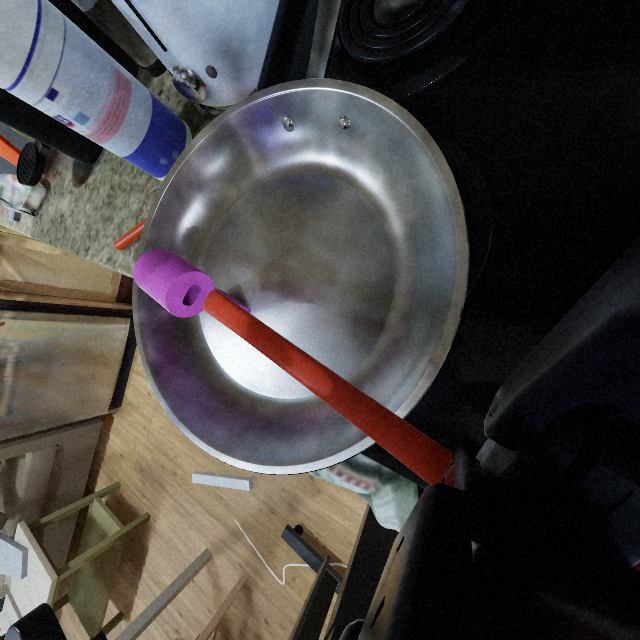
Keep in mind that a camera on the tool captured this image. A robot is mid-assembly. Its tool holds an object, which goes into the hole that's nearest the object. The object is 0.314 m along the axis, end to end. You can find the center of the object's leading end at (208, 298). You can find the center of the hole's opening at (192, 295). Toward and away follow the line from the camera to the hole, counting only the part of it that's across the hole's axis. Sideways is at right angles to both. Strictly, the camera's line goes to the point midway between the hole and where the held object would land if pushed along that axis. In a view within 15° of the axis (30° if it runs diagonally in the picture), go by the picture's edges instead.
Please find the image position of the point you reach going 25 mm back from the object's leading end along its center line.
(227, 312)

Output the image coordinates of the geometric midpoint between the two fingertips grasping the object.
(474, 483)

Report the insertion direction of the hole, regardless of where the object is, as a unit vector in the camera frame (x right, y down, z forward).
[-0.79, -0.48, 0.37]

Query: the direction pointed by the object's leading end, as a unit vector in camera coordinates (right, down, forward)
[-0.75, -0.41, 0.52]

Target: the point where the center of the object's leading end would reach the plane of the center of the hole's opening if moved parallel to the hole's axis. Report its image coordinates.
(191, 285)

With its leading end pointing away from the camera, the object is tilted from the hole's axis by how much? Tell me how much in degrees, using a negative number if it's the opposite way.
+10

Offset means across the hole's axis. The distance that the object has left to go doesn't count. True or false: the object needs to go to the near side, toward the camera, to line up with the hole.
False

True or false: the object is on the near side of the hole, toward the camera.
True

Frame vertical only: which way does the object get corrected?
Toward the bottom

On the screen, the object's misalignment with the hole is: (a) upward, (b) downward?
(a) upward
